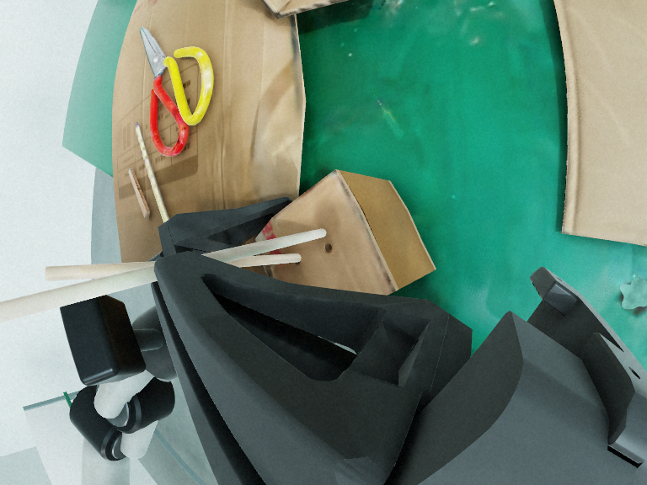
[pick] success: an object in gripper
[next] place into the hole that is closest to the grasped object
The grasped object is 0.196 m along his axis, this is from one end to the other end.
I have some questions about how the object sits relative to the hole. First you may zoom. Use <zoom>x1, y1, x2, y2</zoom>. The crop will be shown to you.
<zoom>270, 190, 370, 290</zoom>
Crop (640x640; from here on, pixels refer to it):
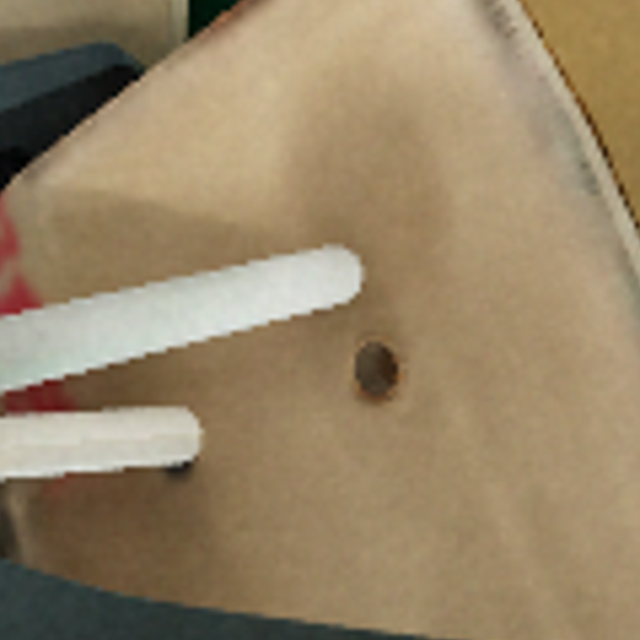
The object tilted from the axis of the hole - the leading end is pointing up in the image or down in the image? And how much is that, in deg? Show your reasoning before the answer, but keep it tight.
Leading end at [341, 273]
30 mm back along its center line: [146, 319]
If it were straight, that would be at [115, 296]
The difference has a component of 28.0 px down in the image
At about 13.82 px/mm, that's 28.0 / 13.82 = 2.0 mm
Its back end leans asin(2.0 / 30) = 4° that way, so its leading end points up in the image
So: up, 4 degrees
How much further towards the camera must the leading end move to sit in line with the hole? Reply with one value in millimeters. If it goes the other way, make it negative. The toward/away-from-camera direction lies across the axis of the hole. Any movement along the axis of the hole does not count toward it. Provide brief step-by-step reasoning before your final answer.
Leading end at [341, 273], hole at [375, 368]
Gap along the axis ≈ 0.6 mm
Pushed straight in, it lands at [345, 272]
Its miss has a component of 17.2 px away from the camera
Scale that way ≈ 9.8 px/mm
Offset = 17.2 / 9.8 = 1.8 mm
So: 1.8
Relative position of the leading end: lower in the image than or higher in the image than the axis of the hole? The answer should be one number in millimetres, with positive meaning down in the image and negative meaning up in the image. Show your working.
Leading end at [341, 273], hole at [375, 368]
Gap along the axis ≈ 0.6 mm
Pushed straight in, it lands at [345, 272]
Its miss has a component of 99.3 px up in the image
Scale that way ≈ 11.83 px/mm
Offset = 99.3 / 11.83 = 8.4 mm
So: -8.4
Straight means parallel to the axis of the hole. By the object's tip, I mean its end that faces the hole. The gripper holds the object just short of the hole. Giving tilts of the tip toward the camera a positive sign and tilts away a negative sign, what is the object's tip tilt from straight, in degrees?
-5°
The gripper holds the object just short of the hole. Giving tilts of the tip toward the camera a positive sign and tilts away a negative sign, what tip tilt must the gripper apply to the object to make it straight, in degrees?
+5°
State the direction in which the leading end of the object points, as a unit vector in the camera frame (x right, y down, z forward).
[0.47, -0.14, 0.87]
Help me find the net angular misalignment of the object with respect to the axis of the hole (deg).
6 degrees
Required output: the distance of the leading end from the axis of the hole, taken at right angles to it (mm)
8.6 mm
